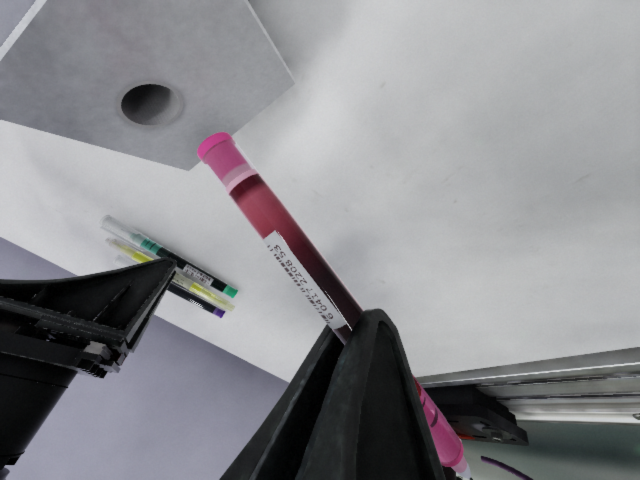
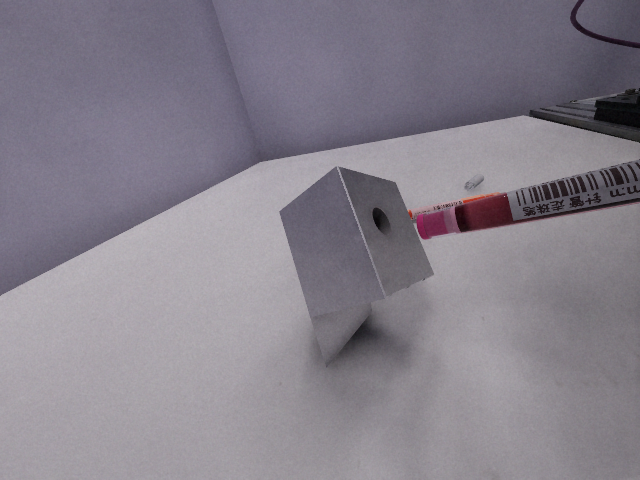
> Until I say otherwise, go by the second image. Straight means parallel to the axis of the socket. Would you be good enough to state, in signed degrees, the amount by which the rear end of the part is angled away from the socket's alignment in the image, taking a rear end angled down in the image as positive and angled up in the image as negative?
+12°
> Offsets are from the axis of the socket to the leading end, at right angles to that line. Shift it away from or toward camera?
Toward
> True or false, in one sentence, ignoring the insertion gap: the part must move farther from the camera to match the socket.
False, it must not move farther from the camera.
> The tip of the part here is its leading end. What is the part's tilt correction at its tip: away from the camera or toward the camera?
The tip needs 2° away from the camera.
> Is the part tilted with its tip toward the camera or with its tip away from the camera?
It's tilted 2° with its tip toward the camera.
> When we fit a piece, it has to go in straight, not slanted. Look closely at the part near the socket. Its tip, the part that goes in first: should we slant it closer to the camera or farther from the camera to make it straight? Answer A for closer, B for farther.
B
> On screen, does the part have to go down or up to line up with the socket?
Up
